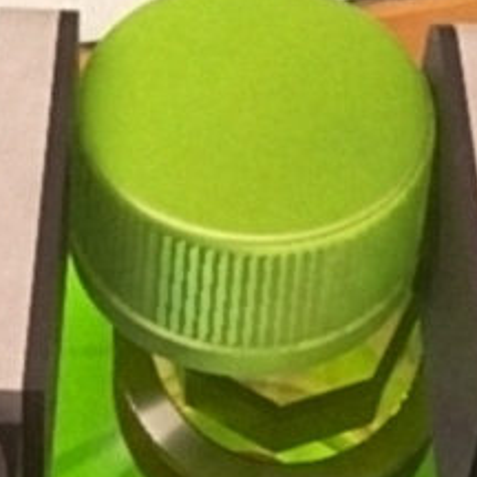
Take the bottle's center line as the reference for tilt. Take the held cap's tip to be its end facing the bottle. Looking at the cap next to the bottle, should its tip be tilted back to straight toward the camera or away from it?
Its tip should be tilted back away from the camera.

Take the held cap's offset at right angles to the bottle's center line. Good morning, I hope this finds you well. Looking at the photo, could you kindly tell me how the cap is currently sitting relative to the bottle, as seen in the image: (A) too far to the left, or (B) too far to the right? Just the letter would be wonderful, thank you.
A

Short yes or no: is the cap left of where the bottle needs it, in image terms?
Yes
